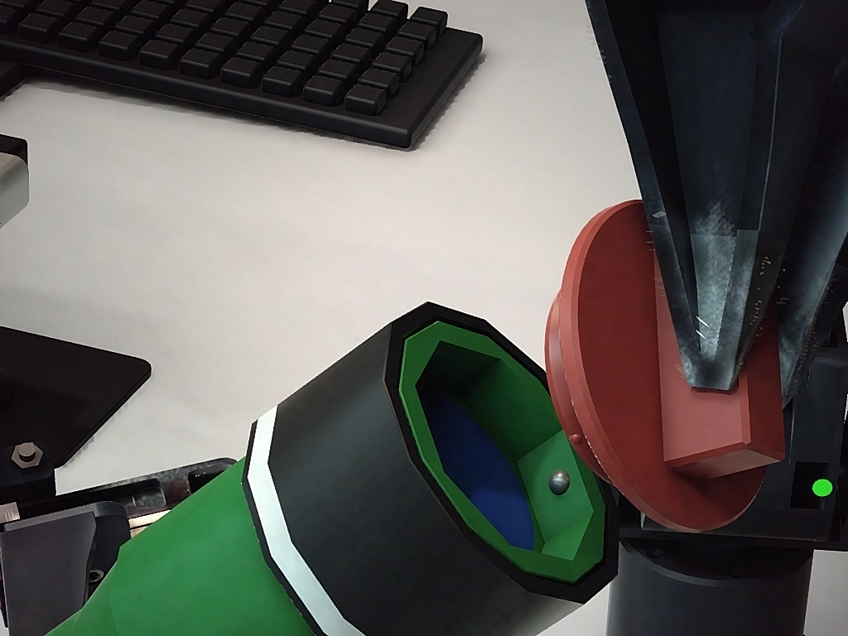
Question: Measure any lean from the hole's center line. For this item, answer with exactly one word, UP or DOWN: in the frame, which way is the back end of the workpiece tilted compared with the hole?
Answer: DOWN
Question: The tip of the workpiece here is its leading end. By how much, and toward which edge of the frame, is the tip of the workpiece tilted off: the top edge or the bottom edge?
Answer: 15.5° toward the top edge
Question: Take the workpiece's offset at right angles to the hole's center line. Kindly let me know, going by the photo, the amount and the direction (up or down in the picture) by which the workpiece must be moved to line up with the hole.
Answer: Up, 0.7 mm
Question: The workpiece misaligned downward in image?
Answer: Yes
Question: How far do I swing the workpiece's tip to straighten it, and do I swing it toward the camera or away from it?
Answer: 9.8°, toward the camera
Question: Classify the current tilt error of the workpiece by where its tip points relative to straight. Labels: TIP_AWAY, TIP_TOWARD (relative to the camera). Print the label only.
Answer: TIP_AWAY
